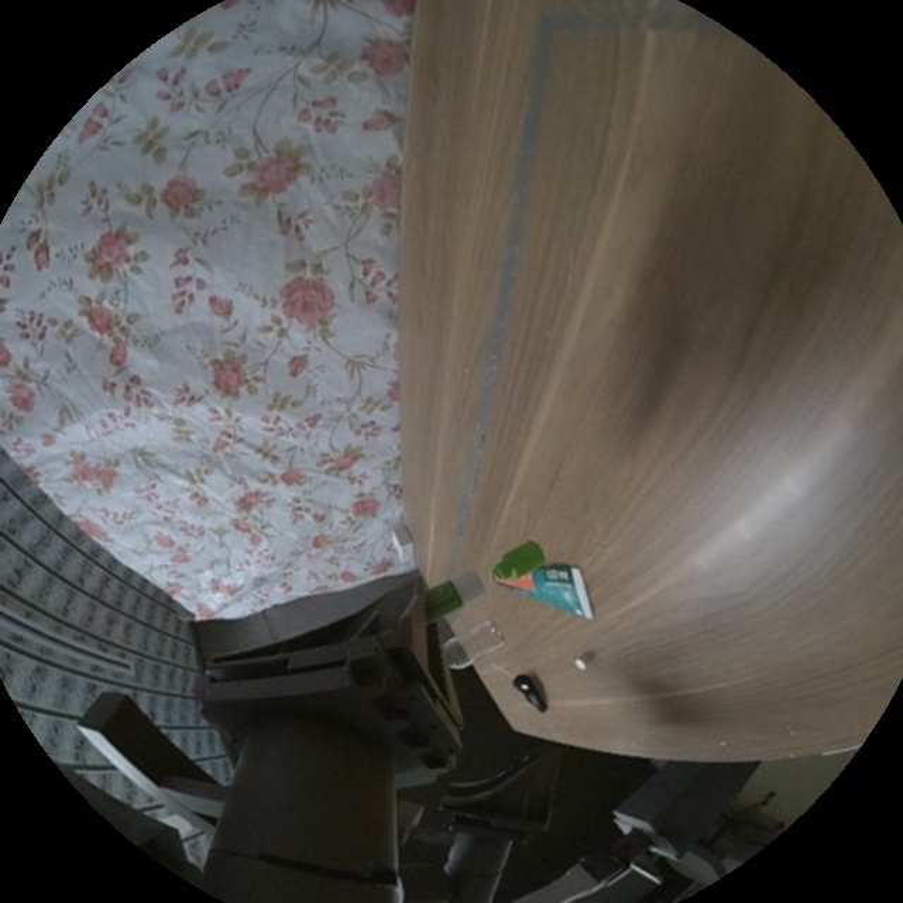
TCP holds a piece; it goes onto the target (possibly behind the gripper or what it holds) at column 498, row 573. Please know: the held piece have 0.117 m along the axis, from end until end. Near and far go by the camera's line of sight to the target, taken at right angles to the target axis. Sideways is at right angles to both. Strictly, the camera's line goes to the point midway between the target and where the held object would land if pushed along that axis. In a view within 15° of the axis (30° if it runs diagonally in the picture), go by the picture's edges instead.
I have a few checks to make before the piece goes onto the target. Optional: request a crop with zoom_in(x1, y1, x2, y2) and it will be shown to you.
zoom_in(380, 480, 530, 630)
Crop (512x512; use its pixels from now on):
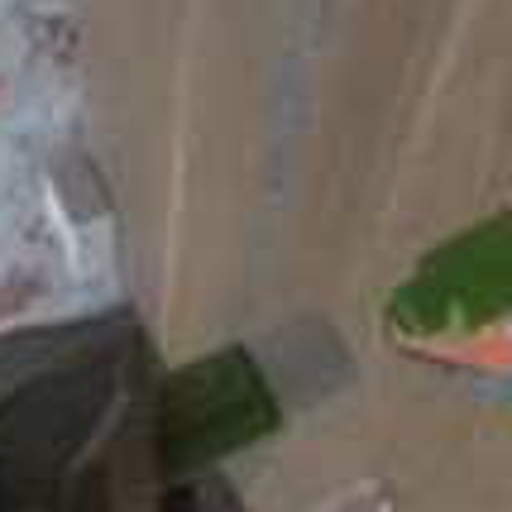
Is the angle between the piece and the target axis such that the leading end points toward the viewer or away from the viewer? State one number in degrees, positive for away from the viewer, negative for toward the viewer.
-6
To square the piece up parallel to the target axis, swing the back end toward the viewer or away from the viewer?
toward
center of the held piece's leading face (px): (338, 347)
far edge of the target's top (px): (393, 323)
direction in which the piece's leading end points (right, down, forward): [0.89, -0.36, 0.27]
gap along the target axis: 12.4 mm
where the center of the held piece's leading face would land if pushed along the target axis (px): (401, 314)
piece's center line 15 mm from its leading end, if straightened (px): (258, 387)
